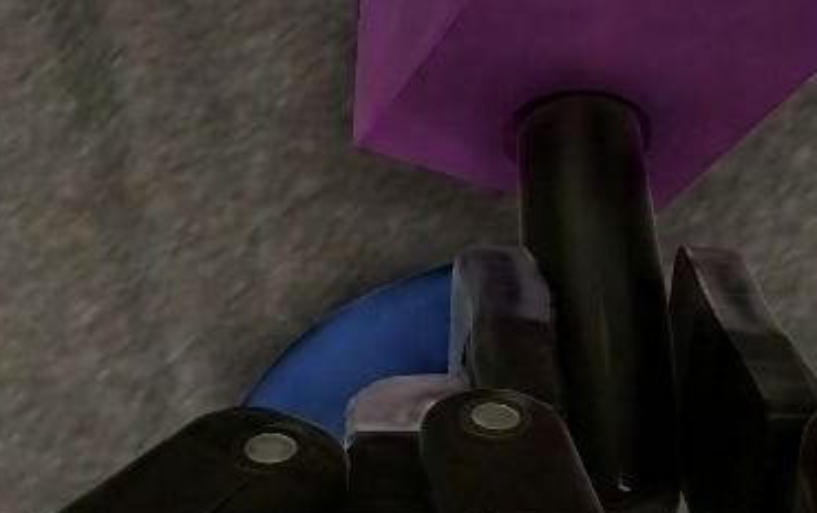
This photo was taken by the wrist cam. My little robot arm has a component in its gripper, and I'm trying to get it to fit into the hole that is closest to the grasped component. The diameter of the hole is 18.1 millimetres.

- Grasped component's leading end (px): (577, 130)
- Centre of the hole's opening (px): (576, 137)
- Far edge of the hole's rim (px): (577, 181)
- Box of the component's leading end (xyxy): [516, 93, 639, 165]
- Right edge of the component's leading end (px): (639, 124)
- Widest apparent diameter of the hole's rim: 152 px
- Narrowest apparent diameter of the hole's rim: 91 px
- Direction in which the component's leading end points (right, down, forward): [-0.02, -0.90, 0.44]
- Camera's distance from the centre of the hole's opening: 19.4 cm
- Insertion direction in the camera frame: [0.04, -0.88, 0.47]
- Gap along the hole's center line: 2.3 mm
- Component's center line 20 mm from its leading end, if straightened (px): (582, 276)

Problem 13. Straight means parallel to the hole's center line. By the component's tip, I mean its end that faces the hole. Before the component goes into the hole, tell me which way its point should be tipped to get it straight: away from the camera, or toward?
Away

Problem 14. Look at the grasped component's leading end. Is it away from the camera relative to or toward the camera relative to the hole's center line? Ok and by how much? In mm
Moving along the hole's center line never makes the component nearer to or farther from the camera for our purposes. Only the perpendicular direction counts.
Toward, 4.2 mm

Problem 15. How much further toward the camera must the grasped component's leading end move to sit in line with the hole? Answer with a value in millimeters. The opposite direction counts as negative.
-4.2
